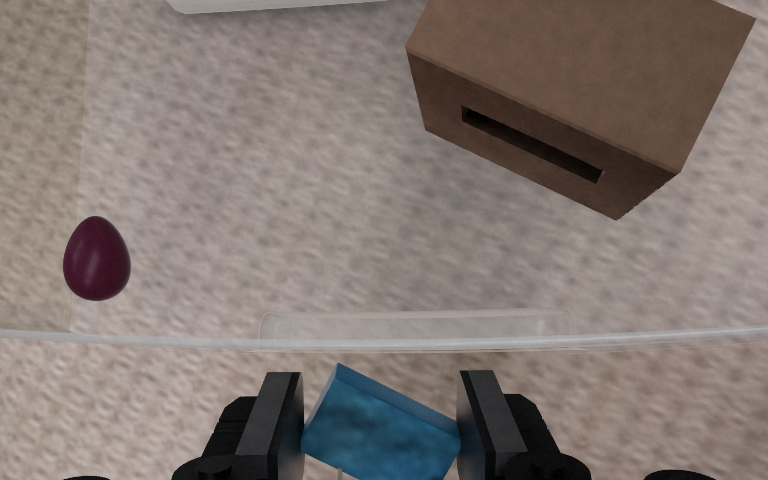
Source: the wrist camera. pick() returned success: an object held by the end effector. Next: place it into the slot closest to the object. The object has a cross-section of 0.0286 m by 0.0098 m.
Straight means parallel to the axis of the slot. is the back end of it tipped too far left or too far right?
left
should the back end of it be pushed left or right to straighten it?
right
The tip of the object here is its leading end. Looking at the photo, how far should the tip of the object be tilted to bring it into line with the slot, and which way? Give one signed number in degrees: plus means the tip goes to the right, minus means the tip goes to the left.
-2°
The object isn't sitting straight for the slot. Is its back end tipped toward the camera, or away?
Away
